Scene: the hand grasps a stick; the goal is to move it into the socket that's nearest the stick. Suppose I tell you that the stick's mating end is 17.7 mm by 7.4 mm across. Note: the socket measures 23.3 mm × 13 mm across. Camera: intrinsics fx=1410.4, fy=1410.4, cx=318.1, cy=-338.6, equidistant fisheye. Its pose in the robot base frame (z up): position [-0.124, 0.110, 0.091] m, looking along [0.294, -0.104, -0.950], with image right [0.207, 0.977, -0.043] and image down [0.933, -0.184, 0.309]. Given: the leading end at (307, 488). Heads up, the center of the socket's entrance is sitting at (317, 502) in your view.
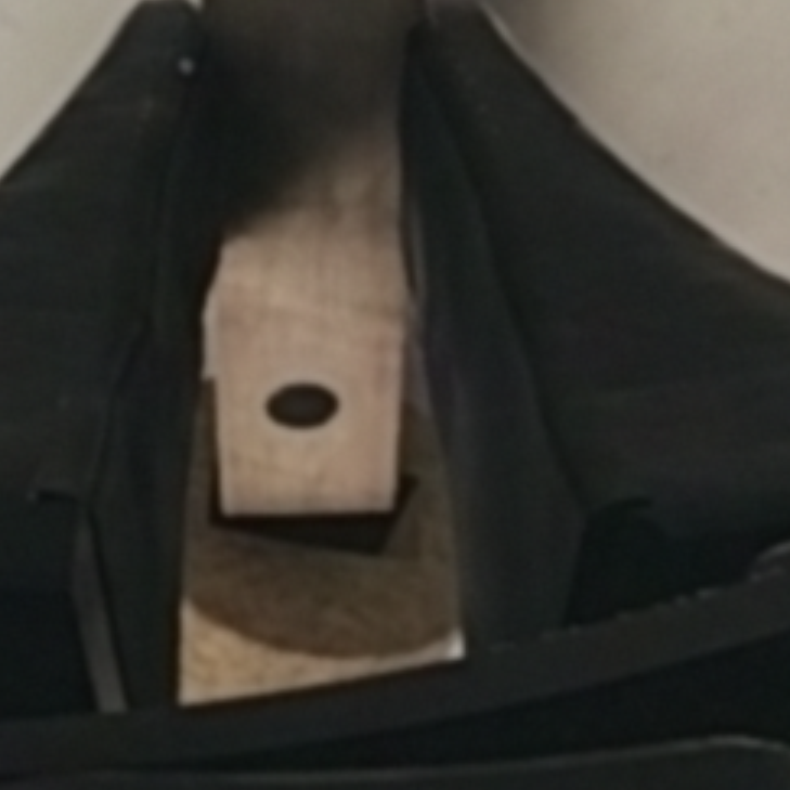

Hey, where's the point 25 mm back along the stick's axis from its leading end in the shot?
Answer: (308, 330)
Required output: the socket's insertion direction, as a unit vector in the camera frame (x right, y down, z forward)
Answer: [-0.25, 0.92, 0.31]
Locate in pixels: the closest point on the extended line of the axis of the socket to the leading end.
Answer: (329, 475)
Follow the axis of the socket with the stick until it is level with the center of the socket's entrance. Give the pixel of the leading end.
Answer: (296, 515)
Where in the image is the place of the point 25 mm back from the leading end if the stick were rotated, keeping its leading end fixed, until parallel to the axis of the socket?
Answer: (371, 337)
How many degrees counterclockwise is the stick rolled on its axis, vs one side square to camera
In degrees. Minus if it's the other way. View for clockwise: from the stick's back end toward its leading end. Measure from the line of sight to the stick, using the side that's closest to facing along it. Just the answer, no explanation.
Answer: 2
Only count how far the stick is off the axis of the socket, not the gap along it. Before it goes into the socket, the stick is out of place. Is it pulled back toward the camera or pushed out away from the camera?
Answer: Pulled back
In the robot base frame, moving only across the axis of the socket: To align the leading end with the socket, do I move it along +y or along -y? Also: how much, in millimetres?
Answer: 2.0 mm +y
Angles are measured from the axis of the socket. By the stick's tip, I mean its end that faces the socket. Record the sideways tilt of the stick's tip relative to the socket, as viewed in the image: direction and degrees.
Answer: Right, 13°
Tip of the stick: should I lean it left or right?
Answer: Left.
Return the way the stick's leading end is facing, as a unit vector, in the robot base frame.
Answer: [0.98, -0.21, 0.00]
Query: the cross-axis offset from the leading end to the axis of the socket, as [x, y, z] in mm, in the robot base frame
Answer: [1.0, 2.0, -2.4]
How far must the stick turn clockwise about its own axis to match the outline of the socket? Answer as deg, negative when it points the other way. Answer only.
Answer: 5
